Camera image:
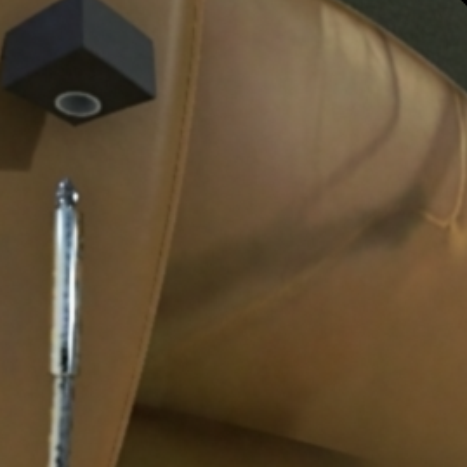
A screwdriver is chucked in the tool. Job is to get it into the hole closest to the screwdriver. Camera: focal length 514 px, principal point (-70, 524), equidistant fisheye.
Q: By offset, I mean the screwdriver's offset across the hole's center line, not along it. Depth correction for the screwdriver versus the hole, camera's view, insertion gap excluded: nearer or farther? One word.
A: nearer

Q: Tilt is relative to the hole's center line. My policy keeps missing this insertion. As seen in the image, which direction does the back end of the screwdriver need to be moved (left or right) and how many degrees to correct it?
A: Left, 3 degrees

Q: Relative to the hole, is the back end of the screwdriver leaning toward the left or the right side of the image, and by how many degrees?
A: Toward the right side, 3 degrees

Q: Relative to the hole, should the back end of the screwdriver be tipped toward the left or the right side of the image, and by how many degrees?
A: Toward the left side, 3 degrees

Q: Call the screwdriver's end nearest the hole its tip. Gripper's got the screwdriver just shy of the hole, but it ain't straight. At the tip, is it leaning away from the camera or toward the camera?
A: Toward

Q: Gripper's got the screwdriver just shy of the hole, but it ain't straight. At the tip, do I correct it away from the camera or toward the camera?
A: Away

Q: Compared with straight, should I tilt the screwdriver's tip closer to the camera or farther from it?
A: Farther from the camera.

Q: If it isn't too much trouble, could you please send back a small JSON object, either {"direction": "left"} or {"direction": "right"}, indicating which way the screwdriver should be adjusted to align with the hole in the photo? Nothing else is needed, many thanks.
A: {"direction": "right"}

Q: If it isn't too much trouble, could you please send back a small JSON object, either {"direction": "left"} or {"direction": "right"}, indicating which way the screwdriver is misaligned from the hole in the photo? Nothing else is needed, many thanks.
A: {"direction": "left"}

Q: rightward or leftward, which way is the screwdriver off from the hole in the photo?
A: leftward
